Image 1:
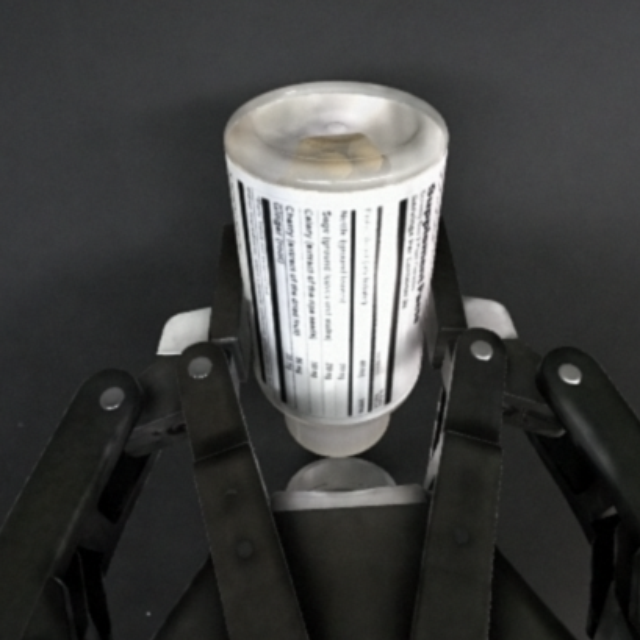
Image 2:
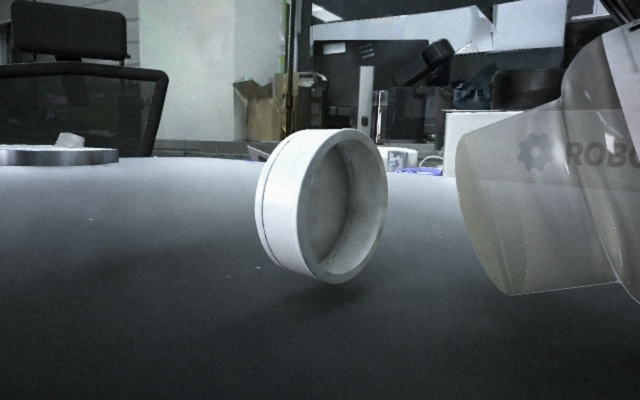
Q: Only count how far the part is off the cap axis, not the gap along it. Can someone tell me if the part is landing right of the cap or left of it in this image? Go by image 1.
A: It's landing left of it.
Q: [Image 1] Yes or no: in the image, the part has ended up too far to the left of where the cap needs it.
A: Yes
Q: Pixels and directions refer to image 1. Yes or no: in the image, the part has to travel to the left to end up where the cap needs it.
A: No
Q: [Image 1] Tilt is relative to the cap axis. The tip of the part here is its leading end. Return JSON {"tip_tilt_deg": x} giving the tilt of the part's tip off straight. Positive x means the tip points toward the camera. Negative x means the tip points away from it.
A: {"tip_tilt_deg": -21}
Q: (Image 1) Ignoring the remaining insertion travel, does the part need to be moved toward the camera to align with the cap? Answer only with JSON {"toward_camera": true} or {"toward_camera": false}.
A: {"toward_camera": false}
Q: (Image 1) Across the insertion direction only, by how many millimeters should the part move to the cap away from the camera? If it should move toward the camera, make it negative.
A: +3.2 mm
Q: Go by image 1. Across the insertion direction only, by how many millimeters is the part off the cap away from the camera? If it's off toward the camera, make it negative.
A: -3.2 mm
